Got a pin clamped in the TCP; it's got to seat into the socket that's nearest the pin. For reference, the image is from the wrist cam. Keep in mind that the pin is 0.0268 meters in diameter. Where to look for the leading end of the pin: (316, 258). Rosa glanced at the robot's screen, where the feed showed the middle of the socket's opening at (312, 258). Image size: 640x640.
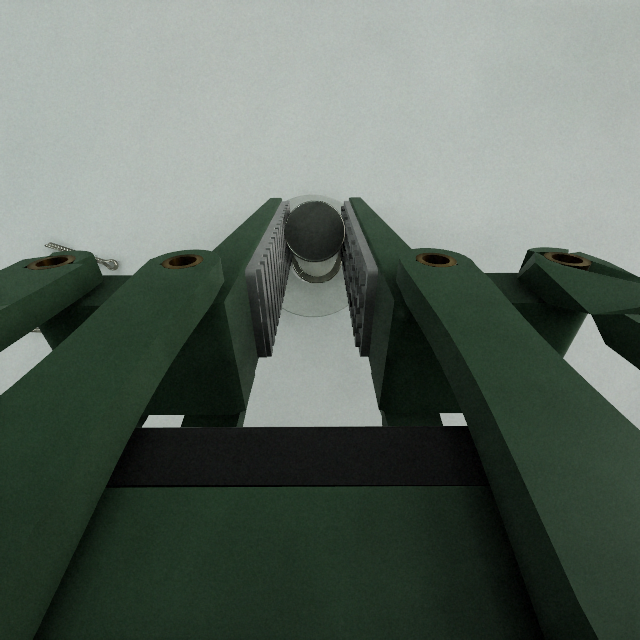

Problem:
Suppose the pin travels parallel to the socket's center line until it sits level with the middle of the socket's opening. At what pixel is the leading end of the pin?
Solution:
(316, 258)

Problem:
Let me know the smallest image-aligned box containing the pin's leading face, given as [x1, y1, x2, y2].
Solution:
[291, 233, 341, 283]

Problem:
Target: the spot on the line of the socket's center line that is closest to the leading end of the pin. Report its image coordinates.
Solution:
(312, 258)

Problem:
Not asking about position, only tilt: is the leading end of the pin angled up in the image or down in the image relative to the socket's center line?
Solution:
Down

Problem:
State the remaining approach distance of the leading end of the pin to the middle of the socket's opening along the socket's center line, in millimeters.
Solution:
Can't tell exactly when looking along the axis: about 16 to 35 mm. A side view would help.

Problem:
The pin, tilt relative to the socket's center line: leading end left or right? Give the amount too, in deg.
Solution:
1° right

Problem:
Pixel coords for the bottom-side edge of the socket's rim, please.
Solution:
(313, 283)

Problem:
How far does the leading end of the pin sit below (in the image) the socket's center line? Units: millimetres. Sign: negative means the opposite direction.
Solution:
0.0

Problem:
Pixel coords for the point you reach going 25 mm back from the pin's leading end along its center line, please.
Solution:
(316, 251)
